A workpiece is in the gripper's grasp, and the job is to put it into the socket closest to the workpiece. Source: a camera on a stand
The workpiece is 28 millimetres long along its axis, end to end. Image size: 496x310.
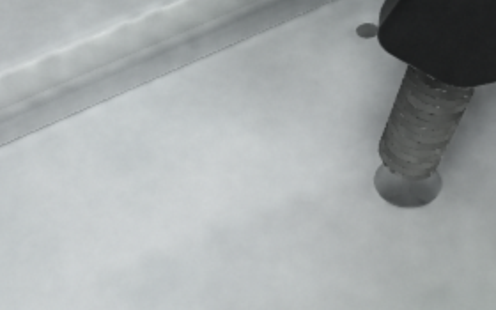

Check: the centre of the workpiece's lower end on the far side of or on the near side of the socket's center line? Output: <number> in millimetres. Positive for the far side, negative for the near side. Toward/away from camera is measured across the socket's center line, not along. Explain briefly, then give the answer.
Leading end at (407, 156), socket at (407, 179)
Gap along the axis ≈ 4.2 mm
Pushed straight in, it lands at (405, 175)
Its miss has a component of 3.8 px to the far side
Scale that way ≈ 5.75 px/mm
Offset = 3.8 / 5.75 = 0.7 mm
=> 0.7

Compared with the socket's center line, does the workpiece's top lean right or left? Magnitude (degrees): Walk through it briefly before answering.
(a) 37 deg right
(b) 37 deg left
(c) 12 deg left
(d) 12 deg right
Leading end at (407, 156)
10 mm back along its center line: (429, 105)
If it were straight, that would be at (411, 102)
The difference has a component of 18.1 px right
At about 8.44 px/mm, that's 18.1 / 8.44 = 2.1 mm
Its top leans asin(2.1 / 10) = 12° that way, so its leading end points left
=> d

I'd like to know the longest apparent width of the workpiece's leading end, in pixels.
63

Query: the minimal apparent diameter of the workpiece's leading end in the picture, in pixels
46

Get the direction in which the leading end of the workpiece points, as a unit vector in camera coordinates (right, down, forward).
[-0.12, 0.60, 0.79]

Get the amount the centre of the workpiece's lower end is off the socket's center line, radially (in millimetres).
0.7
